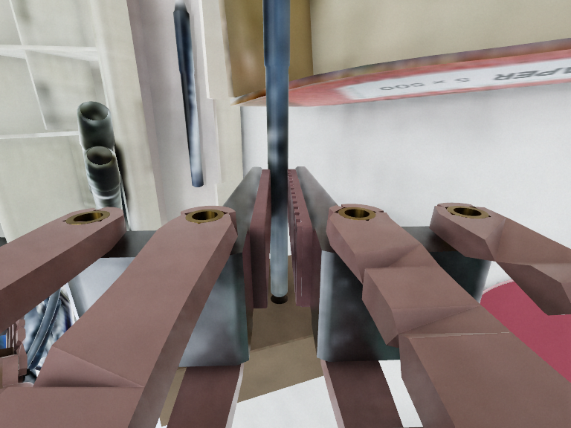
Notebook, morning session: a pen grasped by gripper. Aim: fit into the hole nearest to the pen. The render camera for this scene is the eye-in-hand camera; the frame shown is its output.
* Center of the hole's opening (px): (279, 298)
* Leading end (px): (279, 292)
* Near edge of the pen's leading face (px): (279, 298)
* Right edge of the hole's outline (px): (288, 298)
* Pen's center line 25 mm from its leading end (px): (278, 246)
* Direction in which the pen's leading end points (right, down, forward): [0.00, 0.91, 0.42]
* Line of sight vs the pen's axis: 50 degrees
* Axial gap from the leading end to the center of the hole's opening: 5 mm
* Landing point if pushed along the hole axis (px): (279, 301)
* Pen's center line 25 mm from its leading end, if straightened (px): (279, 244)
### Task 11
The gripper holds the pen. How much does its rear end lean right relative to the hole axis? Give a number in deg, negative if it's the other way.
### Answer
-1
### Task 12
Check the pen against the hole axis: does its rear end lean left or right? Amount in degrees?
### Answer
1 degree left
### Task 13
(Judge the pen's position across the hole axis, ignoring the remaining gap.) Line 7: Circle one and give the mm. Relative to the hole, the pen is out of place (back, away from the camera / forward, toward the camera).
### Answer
Forward, toward the camera, 2 mm
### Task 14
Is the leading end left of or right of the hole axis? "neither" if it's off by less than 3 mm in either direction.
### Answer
neither
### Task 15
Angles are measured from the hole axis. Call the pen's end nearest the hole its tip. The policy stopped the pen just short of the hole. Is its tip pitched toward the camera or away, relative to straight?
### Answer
Its tip is pitched away from the camera.
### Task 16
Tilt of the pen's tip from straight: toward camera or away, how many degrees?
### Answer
Away, 4°
